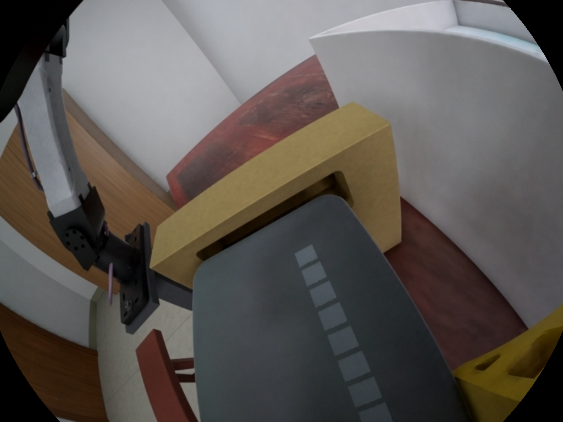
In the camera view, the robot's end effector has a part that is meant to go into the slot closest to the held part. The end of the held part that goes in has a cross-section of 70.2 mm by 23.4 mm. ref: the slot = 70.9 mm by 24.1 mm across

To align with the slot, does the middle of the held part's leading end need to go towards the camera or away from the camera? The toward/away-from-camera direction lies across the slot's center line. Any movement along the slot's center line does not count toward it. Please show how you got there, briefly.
Leading end at (269, 244), slot at (274, 231)
Gap along the axis ≈ 2.3 mm
Pushed straight in, it lands at (268, 240)
Its miss has a component of 7.4 px away from the camera
Scale that way ≈ 1.49 px/mm
Offset = 7.4 / 1.49 = 5.0 mm
So: towards
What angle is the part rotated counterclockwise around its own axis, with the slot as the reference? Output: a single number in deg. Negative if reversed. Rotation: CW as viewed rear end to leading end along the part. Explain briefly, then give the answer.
Across its leading end, its midline runs from (214, 273) to (334, 208)
Matched to the slot, that would run from (215, 274) to (333, 207)
So it's rolled about 1° clockwise
So: -1
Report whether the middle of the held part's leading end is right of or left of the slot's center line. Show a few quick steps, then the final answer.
Leading end at (269, 244), slot at (274, 231)
Gap along the axis ≈ 2.3 mm
Pushed straight in, it lands at (268, 240)
Its miss has a component of 7.9 px left
Scale that way ≈ 2.34 px/mm
Offset = 7.9 / 2.34 = 3.4 mm
So: left
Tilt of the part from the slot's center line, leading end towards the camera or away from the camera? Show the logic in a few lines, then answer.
If it were straight, the part would be seen about 53° from end-on
It's seen about 48° from end-on
Its rear end leans 53 - 48 = 5° towards the camera, so its leading end points away from the camera
So: away
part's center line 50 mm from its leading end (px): (302, 361)
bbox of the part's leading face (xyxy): [198, 190, 341, 282]
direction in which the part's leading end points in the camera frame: [-0.22, -0.61, 0.76]
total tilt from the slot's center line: 4°
